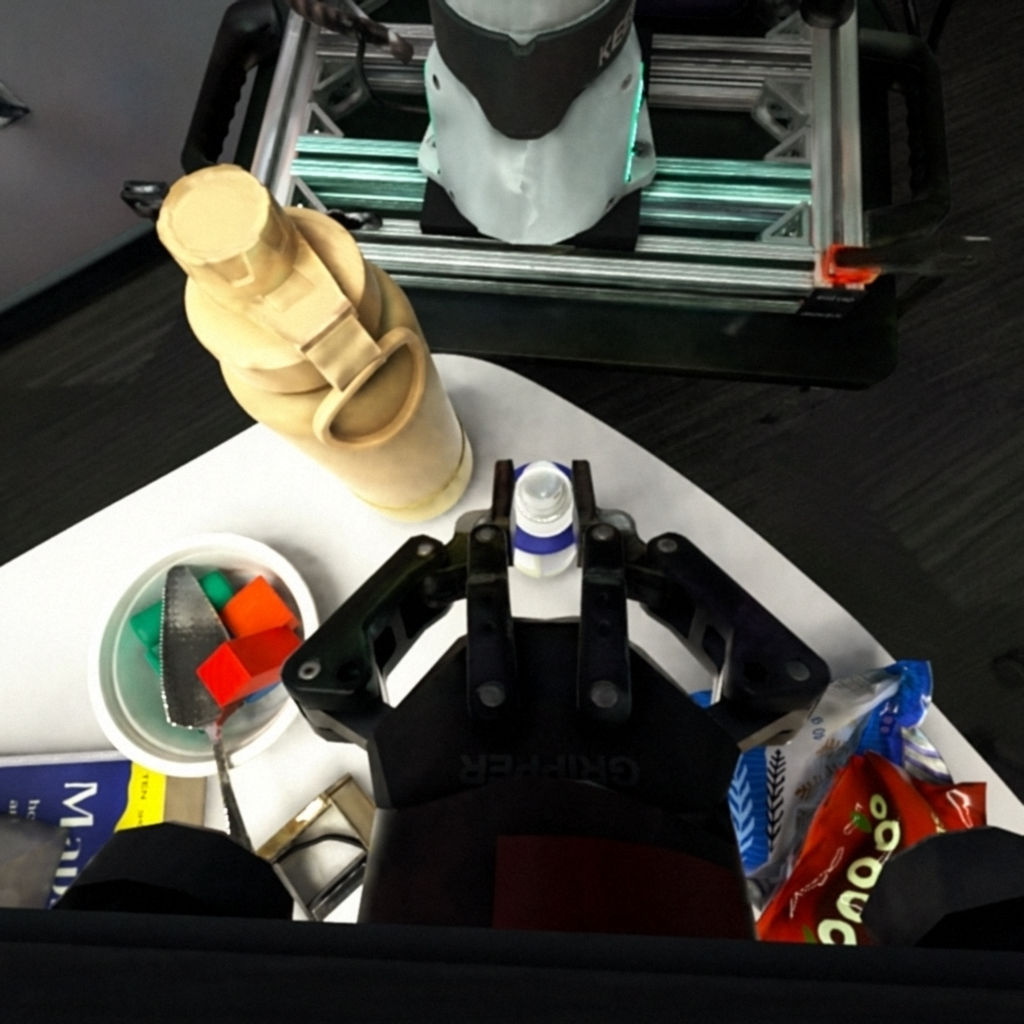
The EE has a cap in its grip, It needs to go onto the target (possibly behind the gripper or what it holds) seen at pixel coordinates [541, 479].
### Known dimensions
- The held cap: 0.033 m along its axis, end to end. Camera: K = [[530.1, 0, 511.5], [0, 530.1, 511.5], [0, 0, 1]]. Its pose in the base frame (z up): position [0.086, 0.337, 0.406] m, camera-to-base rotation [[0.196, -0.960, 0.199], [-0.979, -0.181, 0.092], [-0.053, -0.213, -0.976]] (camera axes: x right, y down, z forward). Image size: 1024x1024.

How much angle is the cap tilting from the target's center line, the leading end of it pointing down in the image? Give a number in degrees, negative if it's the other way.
-7
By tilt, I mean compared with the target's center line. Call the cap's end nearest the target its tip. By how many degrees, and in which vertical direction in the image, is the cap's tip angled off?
7° up
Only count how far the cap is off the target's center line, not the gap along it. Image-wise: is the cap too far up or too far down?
Too far down
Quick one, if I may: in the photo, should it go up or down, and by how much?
Up, 11.6 mm
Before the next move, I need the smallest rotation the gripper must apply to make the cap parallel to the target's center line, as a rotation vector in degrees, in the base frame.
[-1, 7, 0]
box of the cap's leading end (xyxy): [510, 471, 576, 536]
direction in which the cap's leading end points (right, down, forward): [0.06, 0.09, 0.99]
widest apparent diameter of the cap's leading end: 67 px
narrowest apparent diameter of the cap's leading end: 66 px
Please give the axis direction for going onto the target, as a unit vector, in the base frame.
[0.00, 0.00, -1.00]
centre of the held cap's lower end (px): (543, 503)
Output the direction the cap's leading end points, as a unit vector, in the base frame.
[0.13, 0.02, -0.99]
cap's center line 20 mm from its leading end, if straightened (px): (543, 491)
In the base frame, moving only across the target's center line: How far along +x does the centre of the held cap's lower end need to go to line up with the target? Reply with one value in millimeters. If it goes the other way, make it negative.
+11.3
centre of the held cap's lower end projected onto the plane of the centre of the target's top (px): (543, 505)
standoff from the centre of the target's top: 4.2 mm
